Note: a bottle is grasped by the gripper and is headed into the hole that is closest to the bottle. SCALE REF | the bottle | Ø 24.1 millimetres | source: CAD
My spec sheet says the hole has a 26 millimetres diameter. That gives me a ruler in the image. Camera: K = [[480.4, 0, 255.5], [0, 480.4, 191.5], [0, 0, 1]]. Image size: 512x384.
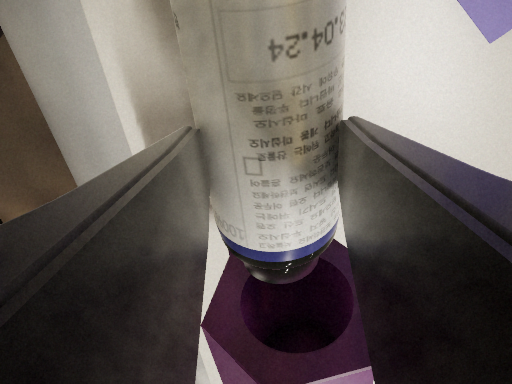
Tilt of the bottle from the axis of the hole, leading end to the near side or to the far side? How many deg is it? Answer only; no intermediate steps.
6° to the near side
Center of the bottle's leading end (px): [280, 253]
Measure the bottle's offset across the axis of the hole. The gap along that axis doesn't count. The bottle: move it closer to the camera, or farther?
Closer
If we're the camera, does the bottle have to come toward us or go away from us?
toward us
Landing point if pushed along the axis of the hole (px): [285, 294]
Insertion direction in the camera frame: [0.10, 0.69, 0.72]
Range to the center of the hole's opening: 11.4 cm
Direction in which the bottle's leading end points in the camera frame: [0.09, 0.76, 0.65]
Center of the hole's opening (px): [296, 299]
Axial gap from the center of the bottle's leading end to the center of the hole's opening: 15.9 mm
